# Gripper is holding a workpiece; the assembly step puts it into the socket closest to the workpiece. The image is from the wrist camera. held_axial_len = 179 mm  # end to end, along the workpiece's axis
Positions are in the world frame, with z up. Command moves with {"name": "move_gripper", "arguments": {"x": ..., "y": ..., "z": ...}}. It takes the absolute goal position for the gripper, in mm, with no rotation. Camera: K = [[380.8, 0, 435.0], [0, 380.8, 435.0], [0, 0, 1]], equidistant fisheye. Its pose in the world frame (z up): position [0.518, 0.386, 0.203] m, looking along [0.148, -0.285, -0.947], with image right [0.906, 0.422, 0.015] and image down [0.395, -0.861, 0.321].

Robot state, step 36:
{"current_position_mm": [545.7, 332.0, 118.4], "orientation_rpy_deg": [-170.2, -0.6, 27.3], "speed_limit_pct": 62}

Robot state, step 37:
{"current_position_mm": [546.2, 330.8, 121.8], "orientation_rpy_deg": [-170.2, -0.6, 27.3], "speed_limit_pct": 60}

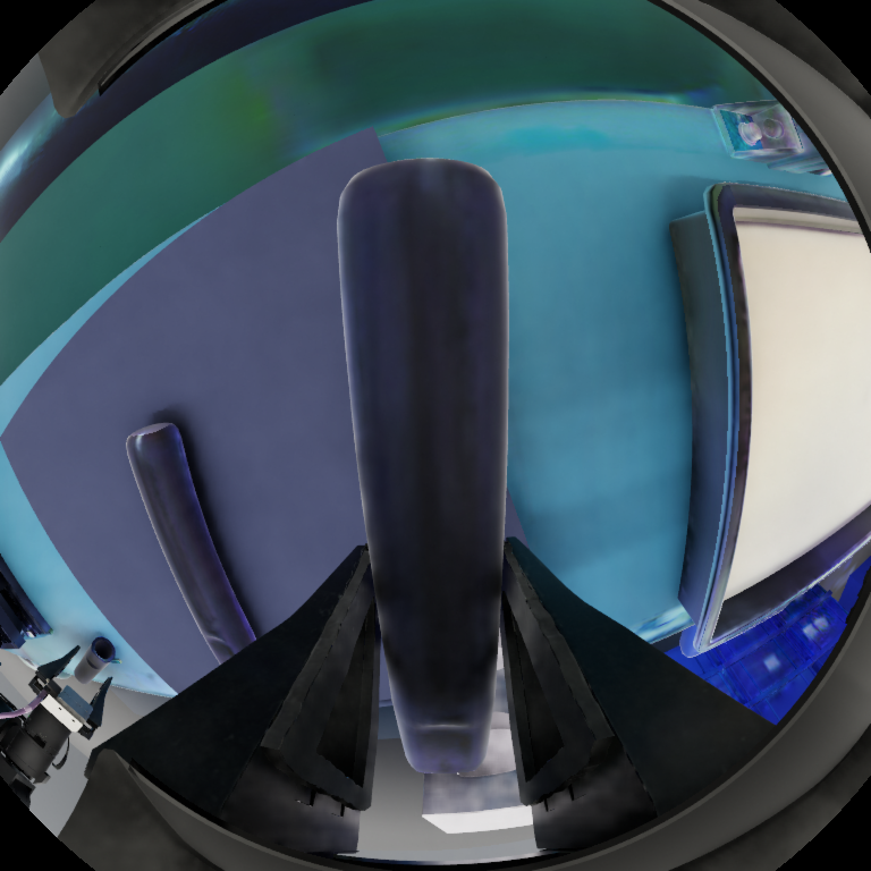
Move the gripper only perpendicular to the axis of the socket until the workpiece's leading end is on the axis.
{"name": "move_gripper", "arguments": {"x": 557.8, "y": 340.5, "z": 121.2}}

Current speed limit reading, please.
60%

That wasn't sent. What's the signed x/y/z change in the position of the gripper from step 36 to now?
[0.5, -1.2, 3.4]
